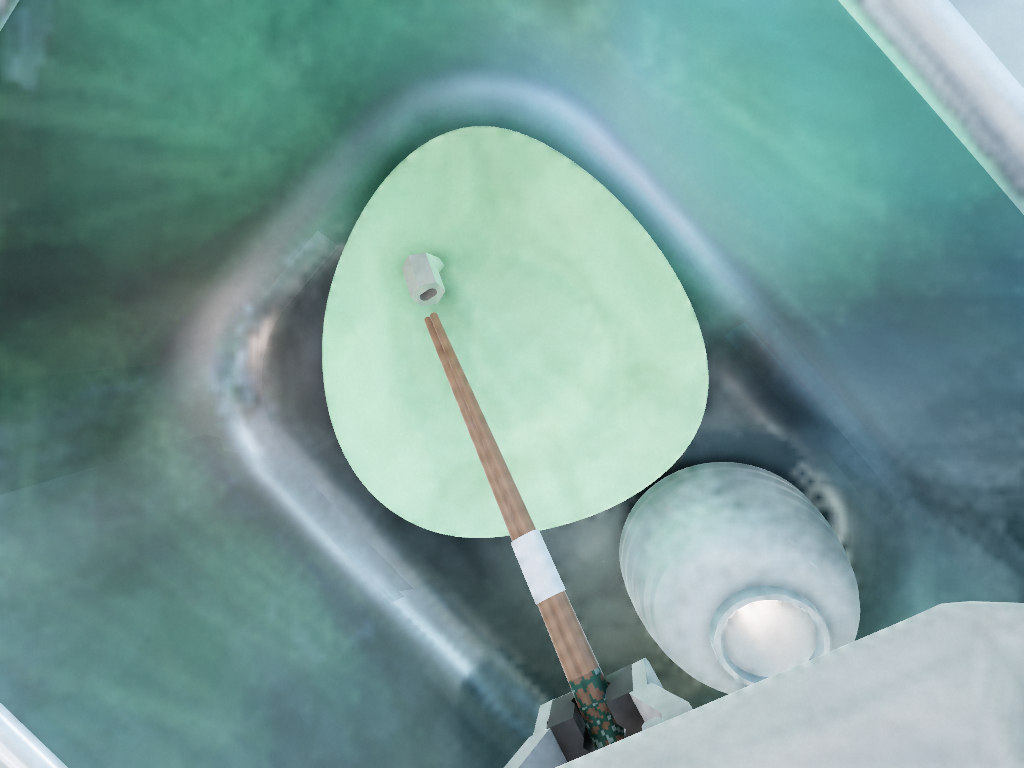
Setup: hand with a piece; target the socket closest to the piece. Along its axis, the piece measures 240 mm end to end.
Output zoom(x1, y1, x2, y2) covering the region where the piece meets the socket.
zoom(360, 260, 470, 370)
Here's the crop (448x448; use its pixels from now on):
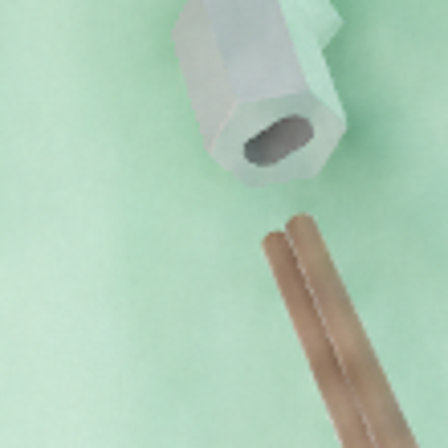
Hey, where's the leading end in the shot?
[286, 230]
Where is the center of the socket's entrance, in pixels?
[278, 141]
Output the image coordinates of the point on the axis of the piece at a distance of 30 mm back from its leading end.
[365, 413]
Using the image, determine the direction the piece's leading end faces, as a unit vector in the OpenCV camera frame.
[-0.39, -0.79, 0.47]
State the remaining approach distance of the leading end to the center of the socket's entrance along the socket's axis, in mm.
18 mm
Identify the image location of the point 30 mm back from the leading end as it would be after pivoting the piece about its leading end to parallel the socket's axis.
[348, 419]
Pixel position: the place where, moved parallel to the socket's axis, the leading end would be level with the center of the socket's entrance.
[254, 129]
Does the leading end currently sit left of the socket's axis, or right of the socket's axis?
Left
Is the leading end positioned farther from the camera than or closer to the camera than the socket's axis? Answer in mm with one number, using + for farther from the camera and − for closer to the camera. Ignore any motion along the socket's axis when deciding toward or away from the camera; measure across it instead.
-3
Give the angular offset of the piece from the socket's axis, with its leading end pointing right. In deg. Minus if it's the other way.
-4
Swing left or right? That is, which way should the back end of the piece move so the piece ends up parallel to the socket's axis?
Left
